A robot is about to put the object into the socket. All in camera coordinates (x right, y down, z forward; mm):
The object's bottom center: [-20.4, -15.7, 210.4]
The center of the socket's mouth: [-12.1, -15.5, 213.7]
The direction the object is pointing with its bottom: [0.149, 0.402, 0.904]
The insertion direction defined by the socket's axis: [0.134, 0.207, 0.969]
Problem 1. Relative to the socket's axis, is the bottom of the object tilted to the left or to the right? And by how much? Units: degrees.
1° right
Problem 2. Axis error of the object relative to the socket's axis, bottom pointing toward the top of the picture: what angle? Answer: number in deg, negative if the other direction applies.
-12
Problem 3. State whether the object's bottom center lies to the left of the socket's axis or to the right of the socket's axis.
left
